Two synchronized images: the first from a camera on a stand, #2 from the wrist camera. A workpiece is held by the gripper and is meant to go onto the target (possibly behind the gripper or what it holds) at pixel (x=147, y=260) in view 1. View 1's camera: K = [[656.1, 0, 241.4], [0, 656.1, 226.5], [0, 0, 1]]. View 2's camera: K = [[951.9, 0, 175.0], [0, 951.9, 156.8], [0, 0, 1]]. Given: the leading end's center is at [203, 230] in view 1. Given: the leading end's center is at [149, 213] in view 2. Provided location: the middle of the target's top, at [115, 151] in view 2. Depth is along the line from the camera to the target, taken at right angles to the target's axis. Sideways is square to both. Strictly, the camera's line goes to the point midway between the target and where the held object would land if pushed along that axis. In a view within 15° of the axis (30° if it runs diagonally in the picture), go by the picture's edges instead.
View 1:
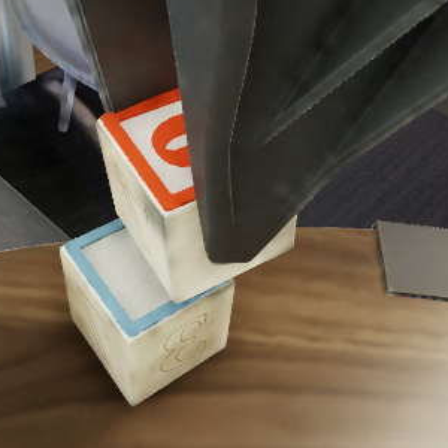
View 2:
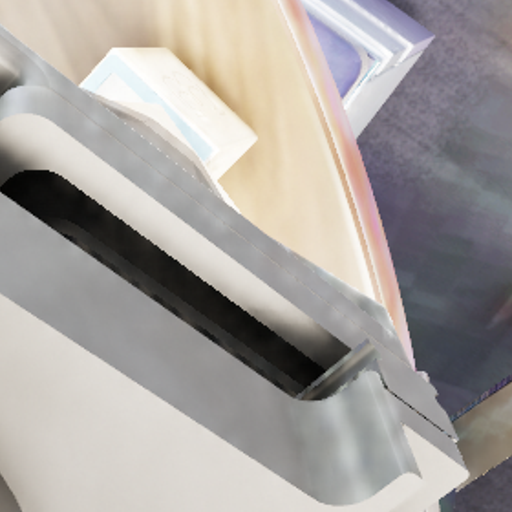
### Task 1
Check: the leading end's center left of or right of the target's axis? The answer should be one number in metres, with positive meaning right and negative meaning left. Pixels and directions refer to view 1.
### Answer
+0.0116

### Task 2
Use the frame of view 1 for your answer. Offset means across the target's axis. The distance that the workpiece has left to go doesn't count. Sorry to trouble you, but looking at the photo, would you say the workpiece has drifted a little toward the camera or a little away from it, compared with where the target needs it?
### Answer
away

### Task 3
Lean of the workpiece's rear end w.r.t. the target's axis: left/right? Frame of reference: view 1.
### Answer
left

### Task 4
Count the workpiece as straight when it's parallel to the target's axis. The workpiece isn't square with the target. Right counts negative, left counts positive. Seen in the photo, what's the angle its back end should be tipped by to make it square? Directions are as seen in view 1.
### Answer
-6.0°

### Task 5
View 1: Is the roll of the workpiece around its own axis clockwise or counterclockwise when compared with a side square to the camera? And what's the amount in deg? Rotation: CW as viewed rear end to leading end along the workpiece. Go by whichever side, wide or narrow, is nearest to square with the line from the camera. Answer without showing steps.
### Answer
counterclockwise, 29.8°

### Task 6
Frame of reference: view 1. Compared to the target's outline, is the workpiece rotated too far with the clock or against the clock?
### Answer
with

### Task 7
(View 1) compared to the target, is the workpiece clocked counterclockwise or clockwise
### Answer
clockwise

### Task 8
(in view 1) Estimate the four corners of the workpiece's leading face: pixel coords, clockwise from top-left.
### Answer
[114, 213], [226, 166], [295, 248], [176, 307]

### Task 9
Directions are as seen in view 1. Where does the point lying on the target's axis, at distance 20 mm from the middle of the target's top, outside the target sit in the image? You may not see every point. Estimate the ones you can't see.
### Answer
[152, 198]

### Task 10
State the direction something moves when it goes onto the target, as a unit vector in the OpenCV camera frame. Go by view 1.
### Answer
[-0.15, 0.65, 0.74]

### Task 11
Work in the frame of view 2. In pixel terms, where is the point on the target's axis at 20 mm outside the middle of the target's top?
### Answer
[70, 169]

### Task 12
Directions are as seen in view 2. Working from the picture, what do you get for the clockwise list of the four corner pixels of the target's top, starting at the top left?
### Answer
[112, 47], [214, 151], [117, 252], [22, 151]

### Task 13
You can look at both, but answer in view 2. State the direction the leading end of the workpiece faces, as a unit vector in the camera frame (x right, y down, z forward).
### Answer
[0.37, -0.06, 0.93]

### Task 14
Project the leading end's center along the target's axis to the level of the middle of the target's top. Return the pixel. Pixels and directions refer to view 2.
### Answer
[156, 208]

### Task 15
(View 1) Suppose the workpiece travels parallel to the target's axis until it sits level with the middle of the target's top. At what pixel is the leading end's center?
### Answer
[201, 242]

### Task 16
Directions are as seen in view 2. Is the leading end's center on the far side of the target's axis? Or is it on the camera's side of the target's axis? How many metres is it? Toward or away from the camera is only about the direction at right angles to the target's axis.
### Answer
camera's side, 0.0026 m

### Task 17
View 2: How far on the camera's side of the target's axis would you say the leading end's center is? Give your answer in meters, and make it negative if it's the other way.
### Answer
+0.0026
